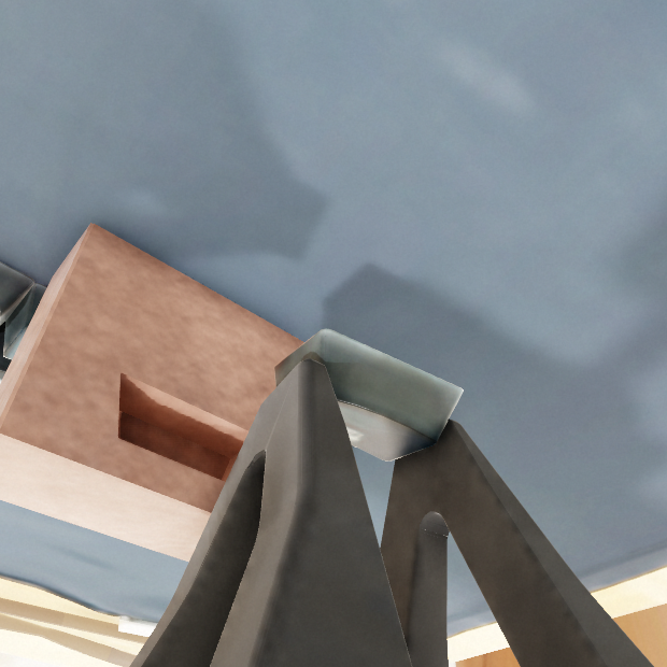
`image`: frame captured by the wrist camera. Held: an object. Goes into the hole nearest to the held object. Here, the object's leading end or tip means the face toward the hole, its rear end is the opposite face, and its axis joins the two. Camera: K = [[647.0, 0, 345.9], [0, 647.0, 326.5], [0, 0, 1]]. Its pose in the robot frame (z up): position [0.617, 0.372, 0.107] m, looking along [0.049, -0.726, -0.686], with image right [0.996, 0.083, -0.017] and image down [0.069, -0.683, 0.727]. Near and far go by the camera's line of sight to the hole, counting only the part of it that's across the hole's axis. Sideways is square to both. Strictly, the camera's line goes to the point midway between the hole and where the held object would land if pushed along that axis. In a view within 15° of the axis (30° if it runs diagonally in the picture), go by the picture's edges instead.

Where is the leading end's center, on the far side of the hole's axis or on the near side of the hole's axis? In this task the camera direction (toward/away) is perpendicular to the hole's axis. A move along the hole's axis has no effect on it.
far side
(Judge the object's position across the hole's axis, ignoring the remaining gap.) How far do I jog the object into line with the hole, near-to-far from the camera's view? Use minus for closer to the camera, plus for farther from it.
-10 mm
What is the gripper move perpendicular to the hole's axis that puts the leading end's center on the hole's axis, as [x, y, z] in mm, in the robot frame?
[-13.4, 9.7, -0.6]
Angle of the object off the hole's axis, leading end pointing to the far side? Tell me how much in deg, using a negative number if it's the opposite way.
13.0
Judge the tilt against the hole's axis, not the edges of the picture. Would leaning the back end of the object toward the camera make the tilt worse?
Yes
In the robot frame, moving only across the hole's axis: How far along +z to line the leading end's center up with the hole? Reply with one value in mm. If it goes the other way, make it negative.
-1
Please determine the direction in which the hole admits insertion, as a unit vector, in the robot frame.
[-0.59, -0.81, 0.00]
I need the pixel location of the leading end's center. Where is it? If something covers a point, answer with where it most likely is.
[336, 419]
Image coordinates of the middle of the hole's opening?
[188, 434]
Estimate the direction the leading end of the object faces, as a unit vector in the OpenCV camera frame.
[-0.53, 0.42, 0.73]
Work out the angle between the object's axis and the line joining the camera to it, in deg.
37.6°
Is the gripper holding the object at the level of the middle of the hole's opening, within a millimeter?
no
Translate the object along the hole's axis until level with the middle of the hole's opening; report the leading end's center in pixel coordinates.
[262, 469]
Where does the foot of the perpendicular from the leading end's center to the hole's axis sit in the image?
[258, 376]
